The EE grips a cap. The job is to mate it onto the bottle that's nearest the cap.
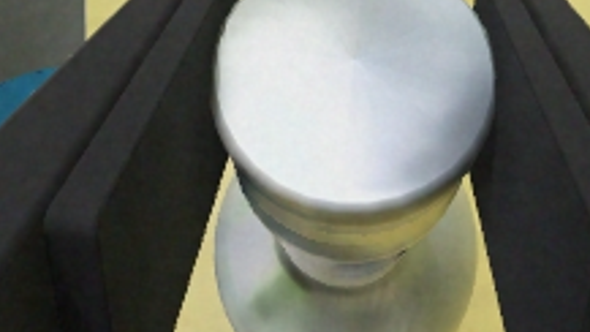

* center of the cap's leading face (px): x=349, y=140
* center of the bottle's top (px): x=346, y=184
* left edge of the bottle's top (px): x=263, y=184
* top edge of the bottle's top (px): x=346, y=103
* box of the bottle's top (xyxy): [264, 104, 428, 276]
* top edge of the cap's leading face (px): x=349, y=41
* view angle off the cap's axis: 20°
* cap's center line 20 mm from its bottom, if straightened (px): x=350, y=85
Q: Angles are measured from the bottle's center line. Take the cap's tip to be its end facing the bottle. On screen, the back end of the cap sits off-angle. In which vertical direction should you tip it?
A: Down
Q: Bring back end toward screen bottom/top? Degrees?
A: Toward screen bottom, 5°
